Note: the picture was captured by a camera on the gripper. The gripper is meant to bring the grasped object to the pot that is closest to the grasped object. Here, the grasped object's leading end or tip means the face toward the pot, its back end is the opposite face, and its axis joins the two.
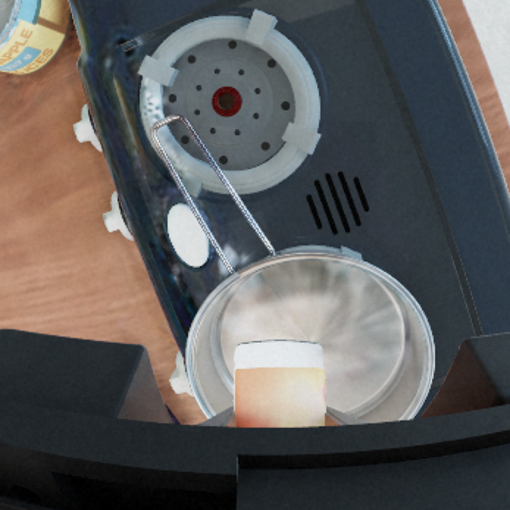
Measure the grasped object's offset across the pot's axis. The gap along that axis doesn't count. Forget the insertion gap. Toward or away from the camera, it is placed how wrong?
Too far away from the camera
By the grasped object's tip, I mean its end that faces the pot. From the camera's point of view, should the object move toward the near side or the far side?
Toward the near side.
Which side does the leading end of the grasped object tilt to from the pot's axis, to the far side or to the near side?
near side
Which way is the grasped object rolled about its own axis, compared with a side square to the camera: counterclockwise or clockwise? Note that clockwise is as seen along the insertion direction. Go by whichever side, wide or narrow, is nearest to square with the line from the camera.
clockwise
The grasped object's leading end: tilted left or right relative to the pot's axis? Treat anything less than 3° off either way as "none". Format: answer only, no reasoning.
left
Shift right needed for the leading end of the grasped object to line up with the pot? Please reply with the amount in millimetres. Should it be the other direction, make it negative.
10.4
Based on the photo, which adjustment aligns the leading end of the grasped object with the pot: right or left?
right
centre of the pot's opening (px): x=310, y=372
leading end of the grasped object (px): x=277, y=404
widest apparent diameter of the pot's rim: 234 px
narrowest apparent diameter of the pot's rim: 200 px
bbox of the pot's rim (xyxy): [193, 260, 426, 462]
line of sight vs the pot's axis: 28°
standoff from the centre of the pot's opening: 24.3 mm
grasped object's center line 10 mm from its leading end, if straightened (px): x=274, y=419
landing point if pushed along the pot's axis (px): x=283, y=373
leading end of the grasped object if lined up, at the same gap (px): x=308, y=403
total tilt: 13°
